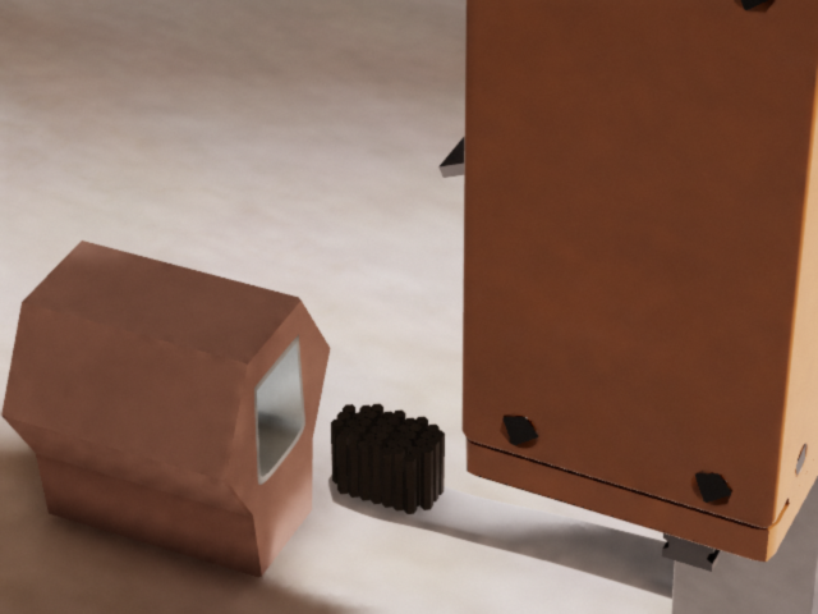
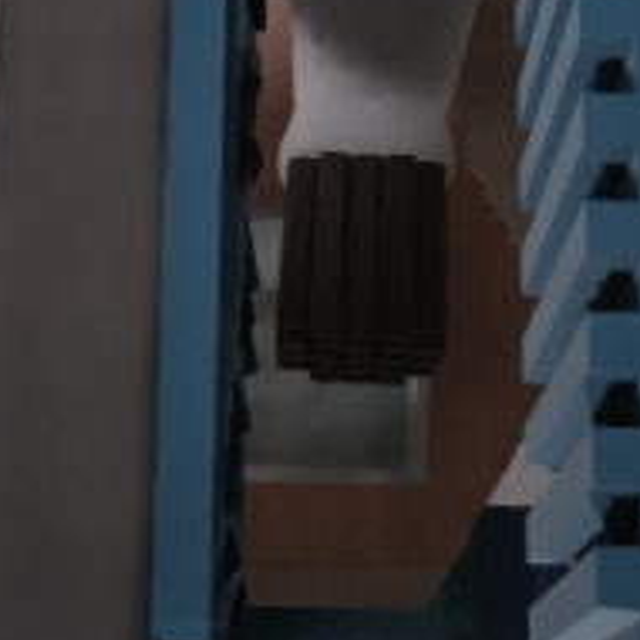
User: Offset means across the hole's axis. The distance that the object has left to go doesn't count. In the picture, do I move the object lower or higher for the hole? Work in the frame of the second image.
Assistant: Move it lower in the picture.

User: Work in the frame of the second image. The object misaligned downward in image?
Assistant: No

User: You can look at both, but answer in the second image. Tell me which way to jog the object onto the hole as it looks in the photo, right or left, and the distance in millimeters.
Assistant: Left, 3.0 millimeters

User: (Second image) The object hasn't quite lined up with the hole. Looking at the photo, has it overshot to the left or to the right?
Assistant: It has overshot to the right.

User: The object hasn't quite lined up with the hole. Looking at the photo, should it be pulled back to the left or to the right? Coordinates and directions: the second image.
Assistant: It should be pulled back to the left.

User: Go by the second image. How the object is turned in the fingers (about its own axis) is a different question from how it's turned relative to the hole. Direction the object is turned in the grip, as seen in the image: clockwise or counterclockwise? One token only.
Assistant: clockwise

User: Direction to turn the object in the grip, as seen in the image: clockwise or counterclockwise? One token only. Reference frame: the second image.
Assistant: counterclockwise

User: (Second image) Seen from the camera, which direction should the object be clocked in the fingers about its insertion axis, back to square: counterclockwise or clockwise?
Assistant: counterclockwise
